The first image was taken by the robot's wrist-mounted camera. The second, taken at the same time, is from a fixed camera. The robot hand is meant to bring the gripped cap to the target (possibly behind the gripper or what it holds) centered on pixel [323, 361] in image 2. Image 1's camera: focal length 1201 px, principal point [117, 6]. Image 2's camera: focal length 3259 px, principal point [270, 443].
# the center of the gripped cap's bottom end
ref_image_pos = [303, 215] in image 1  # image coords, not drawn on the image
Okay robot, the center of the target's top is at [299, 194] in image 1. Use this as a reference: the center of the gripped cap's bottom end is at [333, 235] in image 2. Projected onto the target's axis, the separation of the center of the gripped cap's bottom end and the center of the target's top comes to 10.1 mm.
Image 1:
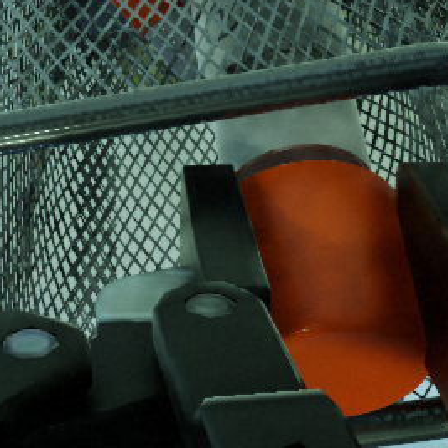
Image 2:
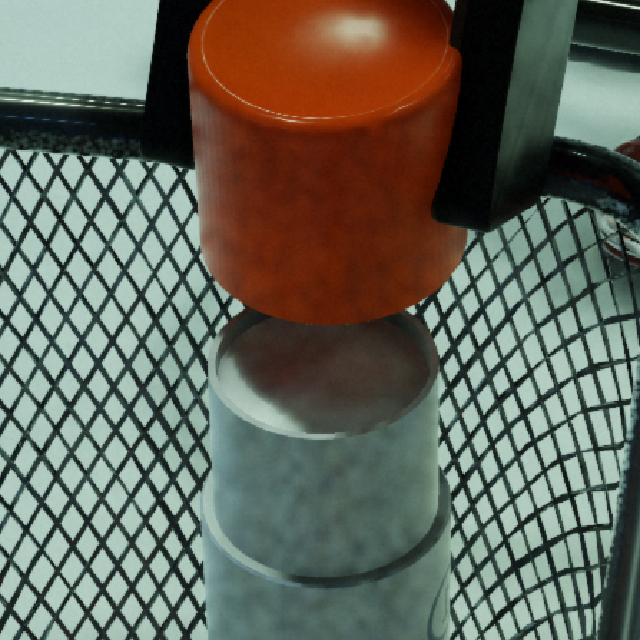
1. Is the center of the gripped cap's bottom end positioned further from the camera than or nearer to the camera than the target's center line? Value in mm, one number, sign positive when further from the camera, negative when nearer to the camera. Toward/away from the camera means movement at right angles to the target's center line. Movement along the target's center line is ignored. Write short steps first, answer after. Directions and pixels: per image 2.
Image 2: leading end at [333, 235], target at [323, 361]
Image 1: leading end at [303, 215], target at [299, 194]
Let g be the gap along the axis, d the offset away from image 2's camera, and s the offset to the right in image 2
s ≈ 1.2 mm
In image 2 it looks 12.7 mm out along the axis: 0.76 g + 0.65 d = 12.7
In image 1 it looks 3.1 mm out along the axis: 0.78 g - 0.61 d - 0.09 s = 3.1
Solving: g = 10.1 mm, d = 7.7 mm
Answer: 7.7
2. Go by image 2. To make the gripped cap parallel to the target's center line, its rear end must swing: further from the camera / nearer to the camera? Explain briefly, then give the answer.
If it were straight, the gripped cap would be seen about 52° from end-on
It's seen about 48° from end-on
Its rear end leans 52 - 48 = 4° nearer to the camera, so its leading end points further from the camera
Answer: Further
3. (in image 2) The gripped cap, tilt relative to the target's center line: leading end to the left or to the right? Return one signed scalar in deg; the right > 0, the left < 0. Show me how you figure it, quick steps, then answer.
Leading end at [333, 235]
20 mm back along its center line: [327, 81]
If it were straight, that would be at [331, 73]
The difference has a component of 4.7 px to the left
At about 10.29 px/mm, that's 4.7 / 10.29 = 0.5 mm
Its rear end leans asin(0.5 / 20) = 1° that way, so its leading end points to the right
Answer: 1
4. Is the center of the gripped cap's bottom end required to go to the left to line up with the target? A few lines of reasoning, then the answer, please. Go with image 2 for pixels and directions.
Leading end at [333, 235], target at [323, 361]
Gap along the axis ≈ 10.1 mm
Pushed straight on, it lands at [334, 312]
Its miss has a component of 12.1 px to the right
Scale that way ≈ 9.75 px/mm
Offset = 12.1 / 9.75 = 1.2 mm
Answer: Yes
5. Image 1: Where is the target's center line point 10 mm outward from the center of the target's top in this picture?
[309, 246]
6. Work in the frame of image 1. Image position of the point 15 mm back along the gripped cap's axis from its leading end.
[319, 307]
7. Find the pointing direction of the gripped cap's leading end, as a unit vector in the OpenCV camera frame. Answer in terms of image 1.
[-0.04, -0.72, 0.70]
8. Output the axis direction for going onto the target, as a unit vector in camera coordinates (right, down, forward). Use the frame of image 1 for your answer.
[-0.03, -0.67, 0.74]
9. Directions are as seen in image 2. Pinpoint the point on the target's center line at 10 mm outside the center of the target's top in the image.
[321, 284]
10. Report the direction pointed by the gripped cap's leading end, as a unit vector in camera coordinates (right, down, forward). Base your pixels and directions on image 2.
[0.04, 0.70, 0.71]
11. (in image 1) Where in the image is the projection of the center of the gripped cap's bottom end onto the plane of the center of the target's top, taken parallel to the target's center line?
[293, 162]
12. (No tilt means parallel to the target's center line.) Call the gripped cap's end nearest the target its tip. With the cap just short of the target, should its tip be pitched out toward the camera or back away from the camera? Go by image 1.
Back away from the camera
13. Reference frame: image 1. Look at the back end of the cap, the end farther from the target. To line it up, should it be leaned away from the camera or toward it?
Toward it
